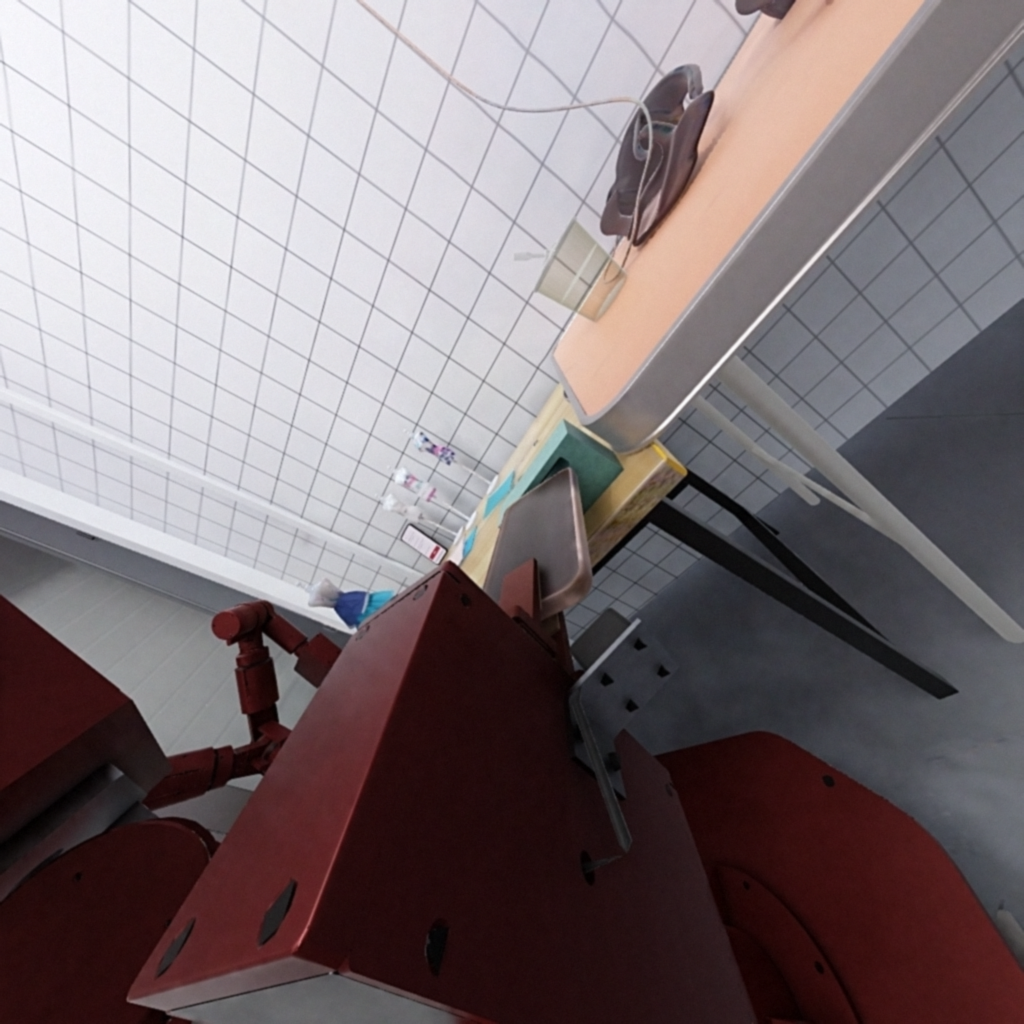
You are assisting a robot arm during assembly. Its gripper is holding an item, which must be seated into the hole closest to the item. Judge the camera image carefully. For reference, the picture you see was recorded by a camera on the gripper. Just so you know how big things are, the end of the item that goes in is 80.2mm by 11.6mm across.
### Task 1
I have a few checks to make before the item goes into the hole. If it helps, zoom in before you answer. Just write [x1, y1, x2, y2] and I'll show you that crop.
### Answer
[420, 450, 590, 620]
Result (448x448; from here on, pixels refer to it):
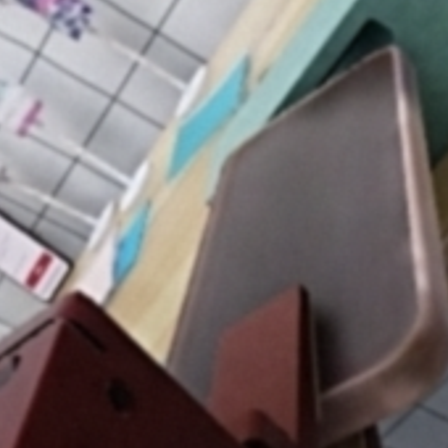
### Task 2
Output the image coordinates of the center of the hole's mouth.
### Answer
(318, 111)
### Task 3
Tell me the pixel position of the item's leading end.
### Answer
(315, 106)
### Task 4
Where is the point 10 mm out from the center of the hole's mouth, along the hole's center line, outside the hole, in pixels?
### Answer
(319, 124)
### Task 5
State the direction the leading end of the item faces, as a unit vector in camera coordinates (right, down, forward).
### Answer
[0.12, -0.48, 0.87]
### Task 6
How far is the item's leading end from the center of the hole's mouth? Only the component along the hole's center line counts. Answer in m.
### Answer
0.002 m
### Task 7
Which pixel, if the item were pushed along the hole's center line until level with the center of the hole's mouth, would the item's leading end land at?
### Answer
(314, 103)
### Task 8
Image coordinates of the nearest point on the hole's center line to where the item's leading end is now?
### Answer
(318, 114)
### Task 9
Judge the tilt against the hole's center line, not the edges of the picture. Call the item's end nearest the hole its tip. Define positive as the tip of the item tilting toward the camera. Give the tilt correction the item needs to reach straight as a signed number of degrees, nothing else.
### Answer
4
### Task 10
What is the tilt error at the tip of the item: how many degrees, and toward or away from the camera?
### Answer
4° away from the camera
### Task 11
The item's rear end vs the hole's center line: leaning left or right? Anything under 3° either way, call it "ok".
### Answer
left
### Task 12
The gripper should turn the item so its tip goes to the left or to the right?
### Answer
So the tip goes to the left.
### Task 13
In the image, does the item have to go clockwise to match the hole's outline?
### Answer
No.
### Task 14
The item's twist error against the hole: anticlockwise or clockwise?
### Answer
The twist error is clockwise.
